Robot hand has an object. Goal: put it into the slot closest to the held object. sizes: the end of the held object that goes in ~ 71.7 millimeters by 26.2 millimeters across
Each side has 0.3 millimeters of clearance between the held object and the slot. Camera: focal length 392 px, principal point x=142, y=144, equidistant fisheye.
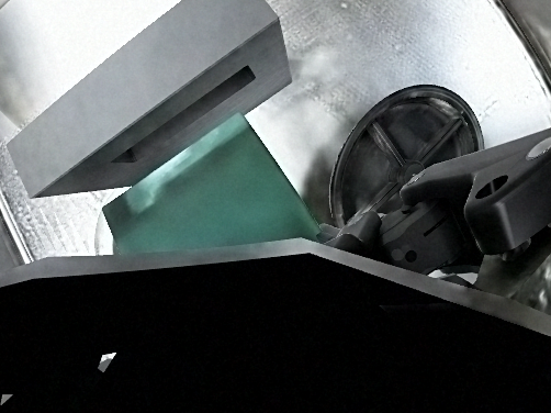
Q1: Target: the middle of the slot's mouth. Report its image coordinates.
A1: x=185, y=119

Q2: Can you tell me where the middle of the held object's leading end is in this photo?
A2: x=179, y=169

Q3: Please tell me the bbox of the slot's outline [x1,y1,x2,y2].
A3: [109, 64, 256, 162]

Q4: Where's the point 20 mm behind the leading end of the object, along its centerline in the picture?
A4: x=199, y=207

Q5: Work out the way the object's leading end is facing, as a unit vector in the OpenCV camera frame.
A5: [-0.38, -0.74, 0.55]

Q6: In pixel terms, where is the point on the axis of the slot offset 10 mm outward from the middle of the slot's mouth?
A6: x=196, y=138

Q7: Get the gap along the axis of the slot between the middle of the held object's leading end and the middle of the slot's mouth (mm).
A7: 18

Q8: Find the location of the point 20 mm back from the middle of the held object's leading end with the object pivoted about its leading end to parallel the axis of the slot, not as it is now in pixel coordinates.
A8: x=202, y=209

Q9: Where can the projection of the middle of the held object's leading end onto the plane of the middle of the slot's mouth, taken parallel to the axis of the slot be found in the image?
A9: x=158, y=134

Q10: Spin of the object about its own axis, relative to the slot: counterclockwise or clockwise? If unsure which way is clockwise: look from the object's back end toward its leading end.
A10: clockwise

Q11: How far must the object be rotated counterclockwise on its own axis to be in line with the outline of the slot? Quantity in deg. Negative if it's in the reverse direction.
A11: 3

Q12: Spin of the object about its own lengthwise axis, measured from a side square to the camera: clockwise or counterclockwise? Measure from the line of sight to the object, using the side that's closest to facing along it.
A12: counterclockwise

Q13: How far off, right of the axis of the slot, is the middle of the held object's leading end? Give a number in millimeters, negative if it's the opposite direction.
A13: -14

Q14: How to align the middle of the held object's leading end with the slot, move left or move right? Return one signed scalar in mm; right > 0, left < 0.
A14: 14

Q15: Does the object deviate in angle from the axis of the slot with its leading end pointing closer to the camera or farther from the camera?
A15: farther

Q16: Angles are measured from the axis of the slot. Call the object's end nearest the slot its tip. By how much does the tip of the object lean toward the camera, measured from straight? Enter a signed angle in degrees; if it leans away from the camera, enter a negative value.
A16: -19°

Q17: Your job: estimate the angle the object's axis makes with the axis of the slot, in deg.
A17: 19
